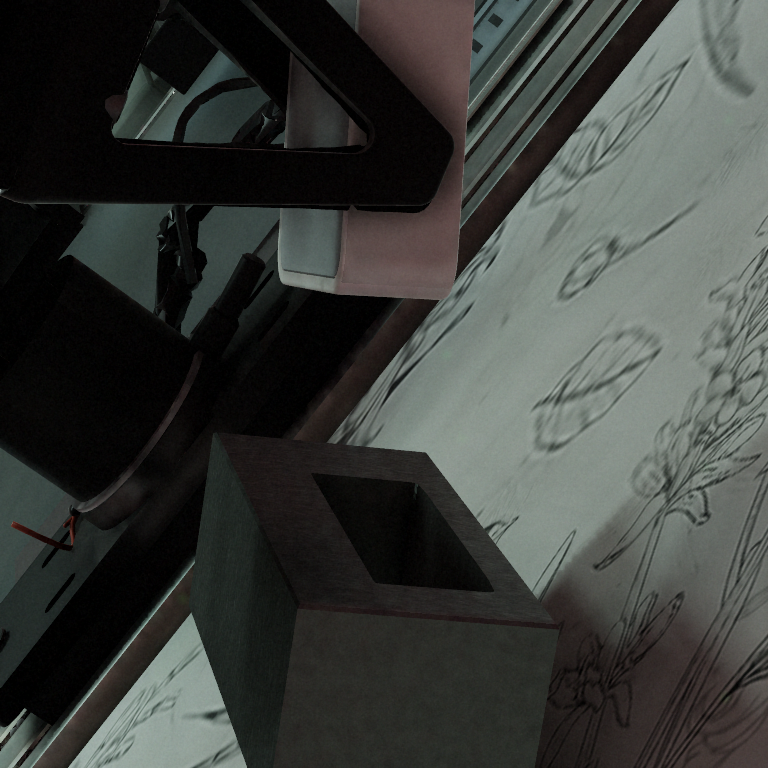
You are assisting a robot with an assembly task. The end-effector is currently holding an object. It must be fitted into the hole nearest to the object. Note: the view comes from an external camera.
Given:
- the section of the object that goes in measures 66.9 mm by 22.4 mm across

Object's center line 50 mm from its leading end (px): [375, 34]
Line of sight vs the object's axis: 89°
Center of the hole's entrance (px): [398, 529]
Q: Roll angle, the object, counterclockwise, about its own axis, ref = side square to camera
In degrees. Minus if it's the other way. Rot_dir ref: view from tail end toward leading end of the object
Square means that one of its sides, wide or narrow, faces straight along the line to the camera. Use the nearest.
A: +12
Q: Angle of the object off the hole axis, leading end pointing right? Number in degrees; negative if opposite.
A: +6
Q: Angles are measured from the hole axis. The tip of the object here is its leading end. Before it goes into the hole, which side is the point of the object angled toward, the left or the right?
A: It's angled toward the right.
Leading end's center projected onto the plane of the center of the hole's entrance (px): [328, 493]
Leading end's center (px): [360, 292]
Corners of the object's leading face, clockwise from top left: [277, 283], [380, 289], [452, 301], [337, 295]
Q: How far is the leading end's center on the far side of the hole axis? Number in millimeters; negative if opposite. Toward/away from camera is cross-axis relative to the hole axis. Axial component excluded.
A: +16.8
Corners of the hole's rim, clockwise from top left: [310, 472], [418, 482], [498, 593], [374, 583]
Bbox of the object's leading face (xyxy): [277, 283, 452, 301]
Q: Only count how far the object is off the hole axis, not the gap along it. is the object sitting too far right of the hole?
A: no
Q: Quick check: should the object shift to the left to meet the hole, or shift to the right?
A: It should shift to the right.
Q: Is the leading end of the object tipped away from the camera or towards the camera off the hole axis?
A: Towards
